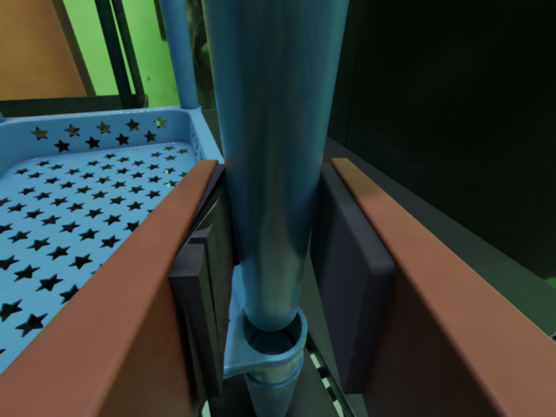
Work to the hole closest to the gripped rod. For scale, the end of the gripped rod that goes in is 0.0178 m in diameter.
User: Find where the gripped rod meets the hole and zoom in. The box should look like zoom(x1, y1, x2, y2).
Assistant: zoom(170, 80, 430, 340)
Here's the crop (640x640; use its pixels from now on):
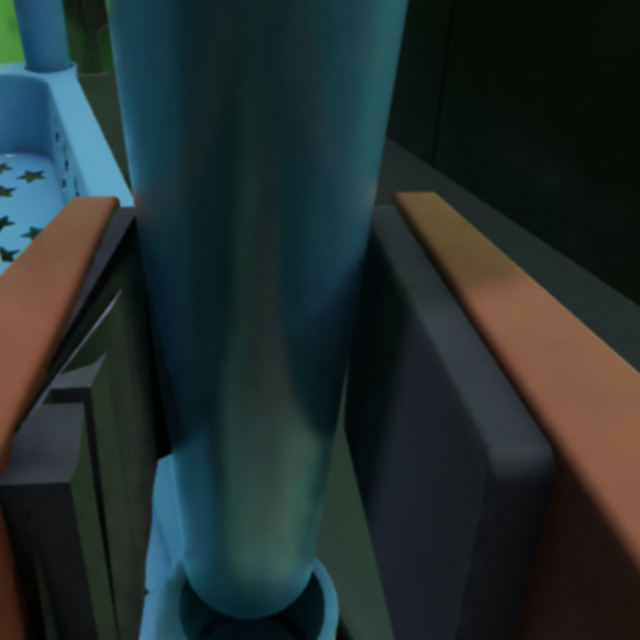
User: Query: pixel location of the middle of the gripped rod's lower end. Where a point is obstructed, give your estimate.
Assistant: [249, 559]
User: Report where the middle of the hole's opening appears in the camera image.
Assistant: [252, 602]
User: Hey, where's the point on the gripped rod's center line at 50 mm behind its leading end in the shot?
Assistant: [253, 267]
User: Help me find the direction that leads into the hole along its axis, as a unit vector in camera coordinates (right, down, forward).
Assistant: [-0.02, 0.81, 0.59]
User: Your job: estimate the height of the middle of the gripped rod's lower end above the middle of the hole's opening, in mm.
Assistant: 2.7 mm
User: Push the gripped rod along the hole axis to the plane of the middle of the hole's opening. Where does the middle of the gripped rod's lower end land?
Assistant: [248, 570]
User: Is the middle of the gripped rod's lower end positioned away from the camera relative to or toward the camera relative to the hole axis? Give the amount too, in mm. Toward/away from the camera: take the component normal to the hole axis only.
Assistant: away, 4.7 mm
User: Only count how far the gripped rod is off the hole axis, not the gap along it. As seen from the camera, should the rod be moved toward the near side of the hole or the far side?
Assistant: near
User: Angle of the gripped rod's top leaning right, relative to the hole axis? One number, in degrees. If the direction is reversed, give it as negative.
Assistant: 0
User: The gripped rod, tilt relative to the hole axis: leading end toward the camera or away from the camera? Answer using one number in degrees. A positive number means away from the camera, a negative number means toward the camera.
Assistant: 4
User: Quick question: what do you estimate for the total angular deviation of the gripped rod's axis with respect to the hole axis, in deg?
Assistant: 4°
